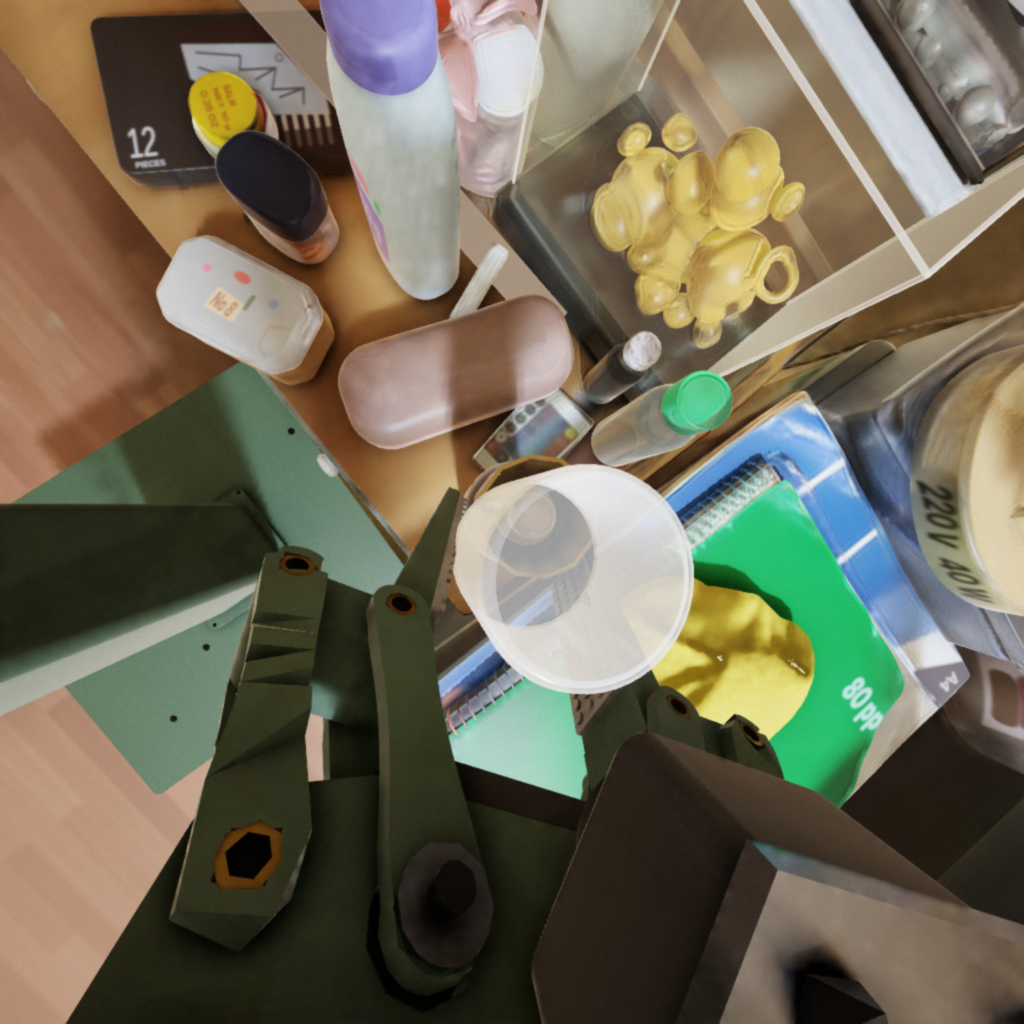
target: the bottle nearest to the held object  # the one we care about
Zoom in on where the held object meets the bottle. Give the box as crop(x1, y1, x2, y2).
crop(350, 380, 660, 690)
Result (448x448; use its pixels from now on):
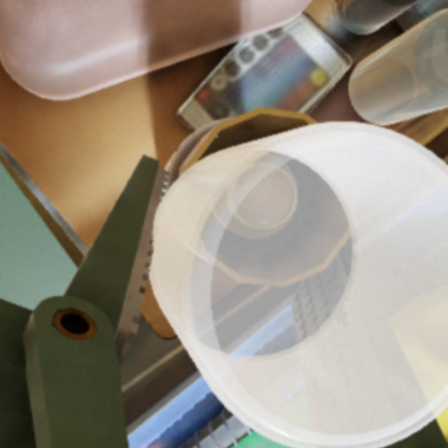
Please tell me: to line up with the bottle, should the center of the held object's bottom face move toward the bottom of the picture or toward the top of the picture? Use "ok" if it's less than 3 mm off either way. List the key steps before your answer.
Leading end at (255, 252), bottle at (272, 197)
Gap along the axis ≈ 4.5 mm
Pushed straight on, it lands at (252, 250)
Its miss has a component of 52.5 px toward the bottom of the picture
Scale that way ≈ 4.42 px/mm
Offset = 52.5 / 4.42 = 11.9 mm
Final answer: up
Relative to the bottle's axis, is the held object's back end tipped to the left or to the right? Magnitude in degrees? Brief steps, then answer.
Leading end at (255, 252)
50 mm back along its center line: (343, 285)
If it were straight, that would be at (313, 294)
The difference has a component of 29.8 px to the right
At about 6.96 px/mm, that's 29.8 / 6.96 = 4.3 mm
Its back end leans asin(4.3 / 50) = 5° that way, so its leading end points to the left
Final answer: 5 degrees right
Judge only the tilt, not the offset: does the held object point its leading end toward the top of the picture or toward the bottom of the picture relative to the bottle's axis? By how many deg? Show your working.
Leading end at (255, 252)
50 mm back along its center line: (343, 285)
If it were straight, that would be at (313, 294)
The difference has a component of 8.1 px toward the top of the picture
At about 7.14 px/mm, that's 8.1 / 7.14 = 1.1 mm
Its back end leans asin(1.1 / 50) = 1° that way, so its leading end points toward the bottom of the picture
Final answer: 1 degree down
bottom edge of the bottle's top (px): (272, 287)
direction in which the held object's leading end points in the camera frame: [-0.21, 0.00, 0.98]
